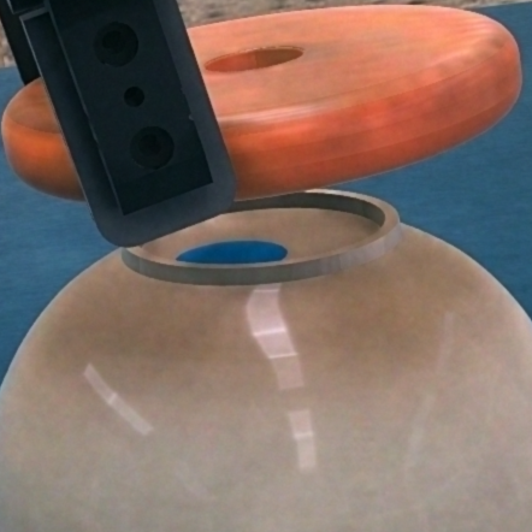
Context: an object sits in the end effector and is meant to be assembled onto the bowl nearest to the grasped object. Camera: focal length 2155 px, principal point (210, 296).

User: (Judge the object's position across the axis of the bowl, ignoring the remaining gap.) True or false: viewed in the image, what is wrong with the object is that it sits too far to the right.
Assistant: True
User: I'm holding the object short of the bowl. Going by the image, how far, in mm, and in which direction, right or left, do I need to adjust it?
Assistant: 2 mm, left
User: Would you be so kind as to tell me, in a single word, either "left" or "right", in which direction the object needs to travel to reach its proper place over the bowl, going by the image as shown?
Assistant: left
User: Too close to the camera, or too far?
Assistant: Too close.
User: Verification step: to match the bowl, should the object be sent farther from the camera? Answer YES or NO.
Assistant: YES
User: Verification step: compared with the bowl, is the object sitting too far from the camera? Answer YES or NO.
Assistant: NO
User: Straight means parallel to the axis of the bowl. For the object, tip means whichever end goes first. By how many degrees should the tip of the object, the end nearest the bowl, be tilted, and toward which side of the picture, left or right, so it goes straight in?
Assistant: 4° to the left
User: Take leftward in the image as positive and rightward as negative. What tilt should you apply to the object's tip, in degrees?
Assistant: 4°
